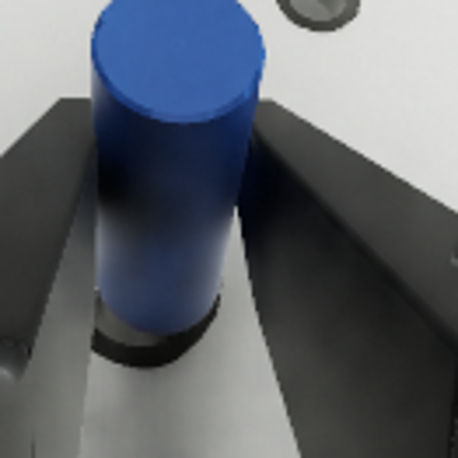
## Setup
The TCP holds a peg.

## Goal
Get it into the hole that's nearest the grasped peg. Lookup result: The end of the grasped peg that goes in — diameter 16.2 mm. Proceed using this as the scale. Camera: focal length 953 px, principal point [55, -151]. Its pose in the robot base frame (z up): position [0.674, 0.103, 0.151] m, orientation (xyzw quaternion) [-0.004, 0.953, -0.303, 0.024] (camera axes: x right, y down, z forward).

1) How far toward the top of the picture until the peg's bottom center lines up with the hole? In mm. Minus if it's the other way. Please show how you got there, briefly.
Bottom at [157, 270], hole at [138, 273]
Gap along the axis ≈ 2.3 mm
Pushed straight in, it lands at [156, 273]
Its miss has a component of 1.0 px toward the bottom of the picture
Scale that way ≈ 8.23 px/mm
Offset = 1.0 / 8.23 = 0.1 mm
Final answer: +0.1

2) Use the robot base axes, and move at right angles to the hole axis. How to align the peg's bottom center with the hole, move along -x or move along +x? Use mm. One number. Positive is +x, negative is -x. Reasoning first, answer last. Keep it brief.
Move right ≈ -2.4 mm, along [-1.00, -0.02, 0.00]
Move toward the bottom of the picture ≈ -0.1 mm, along [-0.02, 1.00, 0.00]
x: -2.4 × -1.0 + -0.1 × -0.02 = 2.4 mm
Final answer: +2.4

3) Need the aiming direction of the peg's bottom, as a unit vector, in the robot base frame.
[0.00, 0.20, -0.98]

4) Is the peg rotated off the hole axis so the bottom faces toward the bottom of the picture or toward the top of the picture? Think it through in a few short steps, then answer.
Bottom at [157, 270]
30 mm back along its center line: [167, 150]
If it were straight, that would be at [169, 206]
The difference has a component of 58.2 px toward the top of the picture
At about 9.69 px/mm, that's 58.2 / 9.69 = 6.0 mm
Its top leans asin(6.0 / 30) = 12° that way, so its bottom points toward the bottom of the picture
Final answer: Down

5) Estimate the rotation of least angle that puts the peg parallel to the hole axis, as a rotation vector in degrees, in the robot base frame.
[-12, 0, 0]

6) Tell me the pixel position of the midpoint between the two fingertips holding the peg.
[151, 143]

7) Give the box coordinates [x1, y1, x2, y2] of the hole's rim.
[72, 205, 203, 345]

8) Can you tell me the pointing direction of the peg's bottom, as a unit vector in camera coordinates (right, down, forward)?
[0.04, 0.73, 0.68]

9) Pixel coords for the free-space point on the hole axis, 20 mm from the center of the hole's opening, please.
[142, 235]

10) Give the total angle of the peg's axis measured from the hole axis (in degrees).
12°

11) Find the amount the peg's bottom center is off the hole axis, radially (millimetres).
2.4 mm
